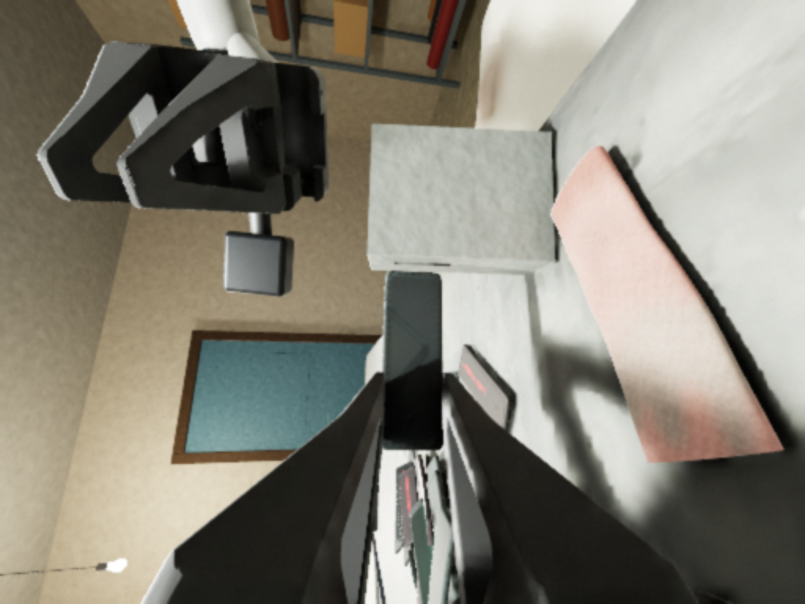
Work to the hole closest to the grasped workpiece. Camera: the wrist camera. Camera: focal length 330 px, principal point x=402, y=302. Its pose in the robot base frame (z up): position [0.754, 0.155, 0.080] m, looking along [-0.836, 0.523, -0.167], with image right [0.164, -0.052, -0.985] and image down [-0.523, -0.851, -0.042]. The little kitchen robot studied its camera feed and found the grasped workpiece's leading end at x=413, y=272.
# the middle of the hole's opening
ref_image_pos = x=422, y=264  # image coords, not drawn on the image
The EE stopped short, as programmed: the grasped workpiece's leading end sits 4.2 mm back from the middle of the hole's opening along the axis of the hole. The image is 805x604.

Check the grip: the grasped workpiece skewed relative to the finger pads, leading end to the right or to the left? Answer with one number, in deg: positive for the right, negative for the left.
0
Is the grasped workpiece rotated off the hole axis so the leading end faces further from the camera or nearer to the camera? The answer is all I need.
further
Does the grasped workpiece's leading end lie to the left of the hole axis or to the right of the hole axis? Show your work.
Leading end at x=413, y=272, hole at x=422, y=264
Gap along the axis ≈ 4.2 mm
Pushed straight in, it lands at x=413, y=262
Its miss has a component of 8.8 px to the left
Scale that way ≈ 2.47 px/mm
Offset = 8.8 / 2.47 = 3.6 mm
Answer: left
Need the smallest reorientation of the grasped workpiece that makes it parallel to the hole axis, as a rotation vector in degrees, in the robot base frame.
[2, -1, -10]
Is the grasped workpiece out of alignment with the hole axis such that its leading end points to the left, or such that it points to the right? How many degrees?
0°
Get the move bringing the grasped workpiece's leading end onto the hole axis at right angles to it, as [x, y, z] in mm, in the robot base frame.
[-2.1, 1.0, -4.2]
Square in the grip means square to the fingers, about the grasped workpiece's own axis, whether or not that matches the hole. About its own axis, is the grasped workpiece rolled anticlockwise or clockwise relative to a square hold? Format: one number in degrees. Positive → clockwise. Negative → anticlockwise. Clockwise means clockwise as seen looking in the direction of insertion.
6
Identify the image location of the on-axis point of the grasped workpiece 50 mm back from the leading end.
x=411, y=403
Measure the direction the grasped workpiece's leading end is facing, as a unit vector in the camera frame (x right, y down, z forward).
[0.02, -0.96, 0.29]
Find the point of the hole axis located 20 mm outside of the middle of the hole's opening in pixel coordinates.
x=421, y=312
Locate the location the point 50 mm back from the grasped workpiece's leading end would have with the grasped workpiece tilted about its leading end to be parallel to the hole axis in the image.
x=411, y=401
